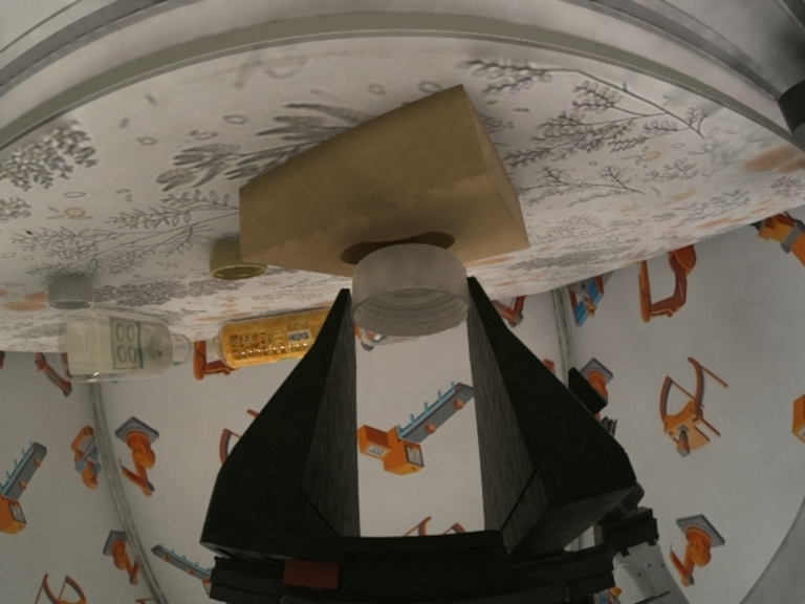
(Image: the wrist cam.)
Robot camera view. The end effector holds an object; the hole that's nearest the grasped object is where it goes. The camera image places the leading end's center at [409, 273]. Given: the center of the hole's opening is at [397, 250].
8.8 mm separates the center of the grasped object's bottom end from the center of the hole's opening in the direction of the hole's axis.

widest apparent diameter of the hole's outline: 117 px
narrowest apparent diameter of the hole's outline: 29 px
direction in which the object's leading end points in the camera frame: [-0.04, -0.90, 0.43]
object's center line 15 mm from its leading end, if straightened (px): [416, 315]
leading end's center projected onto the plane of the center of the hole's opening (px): [405, 250]
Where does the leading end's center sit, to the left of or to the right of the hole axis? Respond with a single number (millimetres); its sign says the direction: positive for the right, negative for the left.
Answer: 2.8
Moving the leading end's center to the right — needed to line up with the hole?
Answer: no
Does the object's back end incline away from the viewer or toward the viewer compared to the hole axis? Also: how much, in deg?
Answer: toward, 20 degrees
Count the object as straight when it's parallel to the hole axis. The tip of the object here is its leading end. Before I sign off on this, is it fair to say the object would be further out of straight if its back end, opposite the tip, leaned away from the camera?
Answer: No
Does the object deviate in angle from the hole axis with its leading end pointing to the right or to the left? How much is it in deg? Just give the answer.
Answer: right, 5 degrees
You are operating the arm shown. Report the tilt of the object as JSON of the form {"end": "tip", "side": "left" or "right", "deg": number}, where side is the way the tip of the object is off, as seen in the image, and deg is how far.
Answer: {"end": "tip", "side": "right", "deg": 5}
